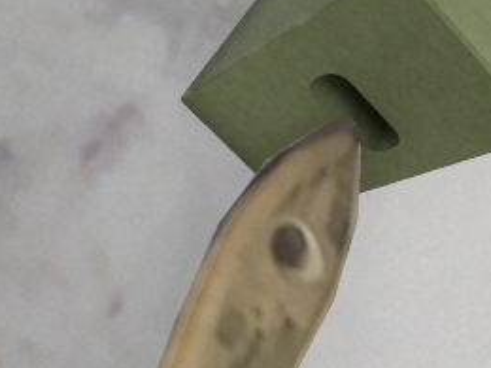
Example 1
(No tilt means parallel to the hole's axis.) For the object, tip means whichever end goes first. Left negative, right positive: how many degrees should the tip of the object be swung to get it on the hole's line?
7°

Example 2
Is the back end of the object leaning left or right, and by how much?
Right, 7°

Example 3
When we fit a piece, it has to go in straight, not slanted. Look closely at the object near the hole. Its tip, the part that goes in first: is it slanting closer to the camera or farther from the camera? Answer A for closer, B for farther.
B
